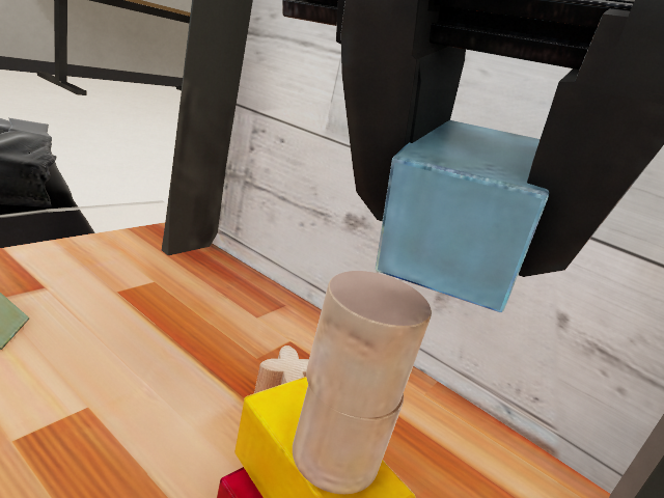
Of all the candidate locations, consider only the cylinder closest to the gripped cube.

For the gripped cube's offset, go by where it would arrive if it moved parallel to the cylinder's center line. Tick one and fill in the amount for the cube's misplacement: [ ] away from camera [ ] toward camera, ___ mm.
Toward camera, 4.5 mm

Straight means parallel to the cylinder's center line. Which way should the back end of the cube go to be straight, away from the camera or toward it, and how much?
Away from the camera, 13 degrees.

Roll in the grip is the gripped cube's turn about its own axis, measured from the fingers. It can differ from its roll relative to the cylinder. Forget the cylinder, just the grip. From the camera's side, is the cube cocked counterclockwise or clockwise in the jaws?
counterclockwise

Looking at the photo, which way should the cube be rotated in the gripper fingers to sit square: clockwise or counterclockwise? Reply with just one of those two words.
clockwise

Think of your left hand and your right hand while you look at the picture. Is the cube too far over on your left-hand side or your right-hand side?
It's too far over on the right-hand side.

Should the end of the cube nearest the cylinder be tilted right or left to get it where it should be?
left
